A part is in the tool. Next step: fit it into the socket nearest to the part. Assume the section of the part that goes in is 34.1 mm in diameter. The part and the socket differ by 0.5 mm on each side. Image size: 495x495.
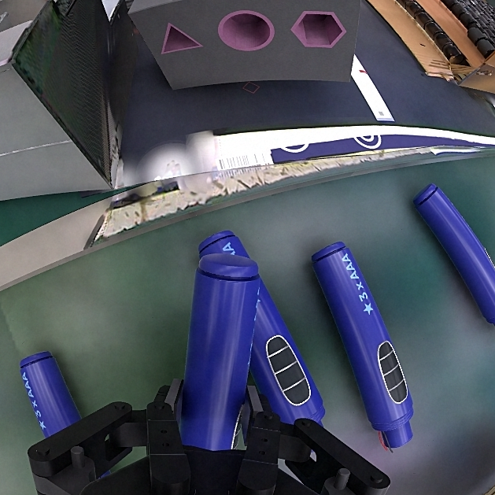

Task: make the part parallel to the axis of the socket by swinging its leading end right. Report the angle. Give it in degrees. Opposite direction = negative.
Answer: -3
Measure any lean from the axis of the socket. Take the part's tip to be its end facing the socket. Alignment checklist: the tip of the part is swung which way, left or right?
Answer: right
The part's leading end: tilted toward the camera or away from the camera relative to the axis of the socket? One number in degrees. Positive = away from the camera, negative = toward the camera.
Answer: -23
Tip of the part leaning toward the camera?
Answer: Yes
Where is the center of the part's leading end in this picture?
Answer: (229,258)
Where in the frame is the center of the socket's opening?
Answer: (246,31)
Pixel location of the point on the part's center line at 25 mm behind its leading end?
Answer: (224,306)
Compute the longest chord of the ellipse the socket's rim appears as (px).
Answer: 48 px
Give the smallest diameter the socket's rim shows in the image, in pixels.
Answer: 34 px
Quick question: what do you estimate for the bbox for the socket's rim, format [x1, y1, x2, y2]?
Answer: [222, 13, 270, 47]
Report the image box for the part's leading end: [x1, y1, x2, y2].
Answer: [201, 252, 257, 265]
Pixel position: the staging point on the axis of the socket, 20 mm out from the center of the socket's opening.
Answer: (245,46)
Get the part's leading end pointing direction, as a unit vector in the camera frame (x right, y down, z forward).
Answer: [0.09, -0.94, -0.34]
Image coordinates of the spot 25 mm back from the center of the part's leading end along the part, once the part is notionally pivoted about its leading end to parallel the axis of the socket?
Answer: (226,309)
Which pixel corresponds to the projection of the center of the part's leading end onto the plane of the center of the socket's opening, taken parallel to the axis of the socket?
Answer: (241,31)
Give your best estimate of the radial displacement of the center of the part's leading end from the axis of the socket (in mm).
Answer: 3 mm
